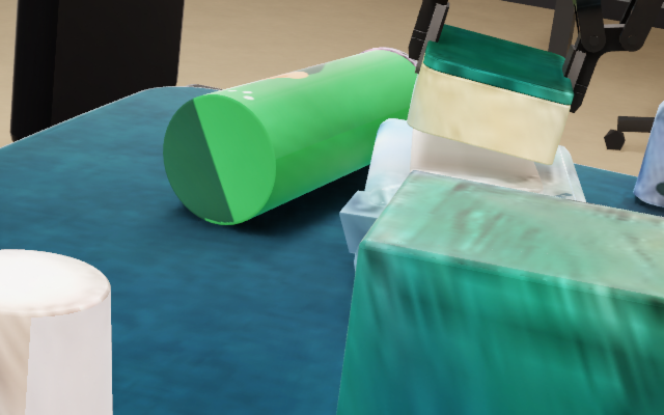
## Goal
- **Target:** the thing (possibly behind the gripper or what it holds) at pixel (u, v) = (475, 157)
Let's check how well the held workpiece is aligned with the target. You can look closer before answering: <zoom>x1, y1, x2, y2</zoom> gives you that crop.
<zoom>360, 20, 590, 250</zoom>
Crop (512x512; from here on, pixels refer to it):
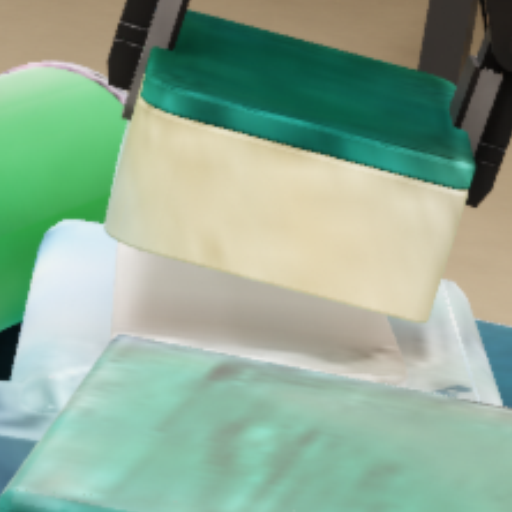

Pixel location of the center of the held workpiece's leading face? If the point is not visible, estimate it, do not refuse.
(266, 230)

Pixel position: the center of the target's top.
(256, 305)

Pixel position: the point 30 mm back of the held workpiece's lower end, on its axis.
(302, 107)

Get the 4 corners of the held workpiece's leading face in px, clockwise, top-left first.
(121, 141), (412, 221), (432, 331), (100, 240)

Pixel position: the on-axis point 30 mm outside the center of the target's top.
(275, 181)

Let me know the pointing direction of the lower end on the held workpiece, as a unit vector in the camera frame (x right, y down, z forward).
[-0.25, 0.92, 0.30]

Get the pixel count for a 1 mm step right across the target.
4.3

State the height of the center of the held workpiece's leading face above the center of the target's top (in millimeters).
18.2 mm

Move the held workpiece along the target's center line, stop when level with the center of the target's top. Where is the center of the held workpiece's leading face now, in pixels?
(255, 304)

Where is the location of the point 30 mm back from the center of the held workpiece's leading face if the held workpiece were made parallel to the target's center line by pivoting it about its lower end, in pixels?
(286, 105)

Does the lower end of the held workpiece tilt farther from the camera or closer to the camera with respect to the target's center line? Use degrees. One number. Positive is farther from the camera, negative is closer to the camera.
-1

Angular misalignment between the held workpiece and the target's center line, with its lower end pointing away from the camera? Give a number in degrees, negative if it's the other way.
-1

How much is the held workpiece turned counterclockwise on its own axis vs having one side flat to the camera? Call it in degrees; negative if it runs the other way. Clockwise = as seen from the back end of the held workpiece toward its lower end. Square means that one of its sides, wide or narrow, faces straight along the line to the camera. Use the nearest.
4

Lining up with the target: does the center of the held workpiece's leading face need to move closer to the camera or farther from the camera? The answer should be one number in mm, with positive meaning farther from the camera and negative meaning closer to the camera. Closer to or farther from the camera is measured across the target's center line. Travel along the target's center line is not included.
-0.3

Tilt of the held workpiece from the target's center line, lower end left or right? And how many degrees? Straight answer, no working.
left, 7 degrees
